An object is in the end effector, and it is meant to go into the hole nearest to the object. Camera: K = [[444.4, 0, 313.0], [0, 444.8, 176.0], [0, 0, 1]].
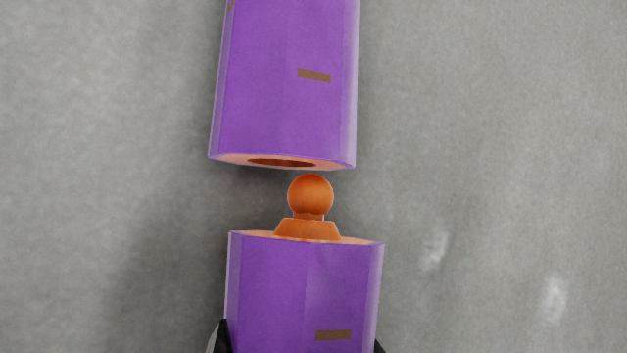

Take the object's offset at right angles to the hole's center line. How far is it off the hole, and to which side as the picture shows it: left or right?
7.5 mm to the right
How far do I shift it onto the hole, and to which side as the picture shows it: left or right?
7.5 mm to the left
